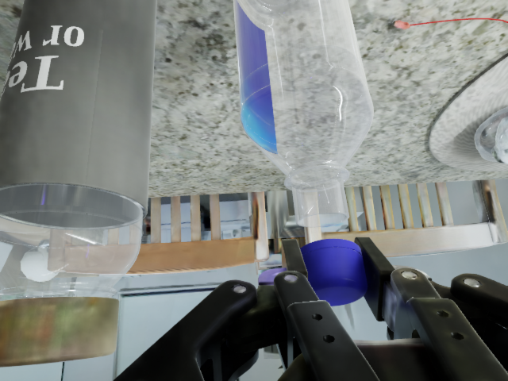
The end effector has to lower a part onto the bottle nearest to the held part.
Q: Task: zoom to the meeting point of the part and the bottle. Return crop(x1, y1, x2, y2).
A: crop(240, 180, 380, 320)
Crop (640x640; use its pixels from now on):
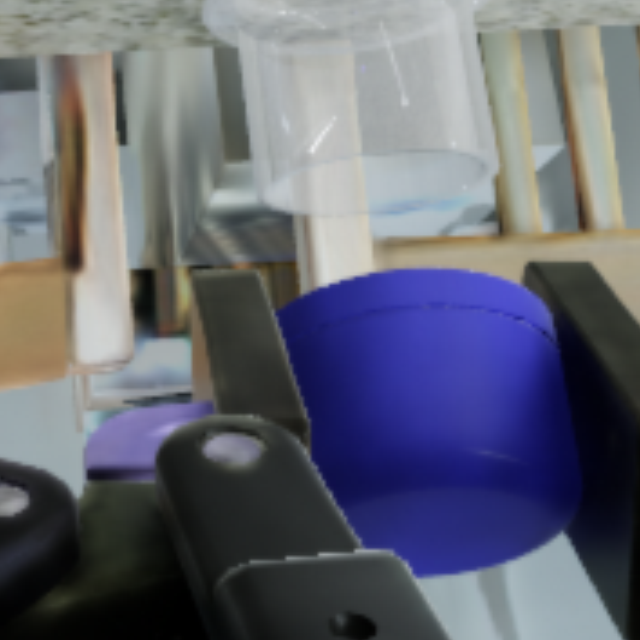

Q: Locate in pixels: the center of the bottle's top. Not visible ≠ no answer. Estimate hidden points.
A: [376, 183]

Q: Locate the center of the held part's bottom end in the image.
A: [400, 341]

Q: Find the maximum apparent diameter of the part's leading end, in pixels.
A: 301 px

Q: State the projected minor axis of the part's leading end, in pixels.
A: 137 px

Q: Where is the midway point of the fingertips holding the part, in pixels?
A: [384, 354]

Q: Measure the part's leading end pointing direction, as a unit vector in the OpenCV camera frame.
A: [-0.01, -0.79, 0.62]

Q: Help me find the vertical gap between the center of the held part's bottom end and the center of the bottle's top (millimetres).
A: 16.4 mm

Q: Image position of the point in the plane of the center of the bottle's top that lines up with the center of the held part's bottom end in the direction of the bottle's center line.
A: [376, 184]

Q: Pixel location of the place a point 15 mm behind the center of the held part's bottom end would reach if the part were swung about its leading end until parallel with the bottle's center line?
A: [423, 495]

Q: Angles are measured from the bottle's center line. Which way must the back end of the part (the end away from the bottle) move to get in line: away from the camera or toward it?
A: Away from the camera

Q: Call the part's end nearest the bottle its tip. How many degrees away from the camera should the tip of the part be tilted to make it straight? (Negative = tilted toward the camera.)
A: -17°
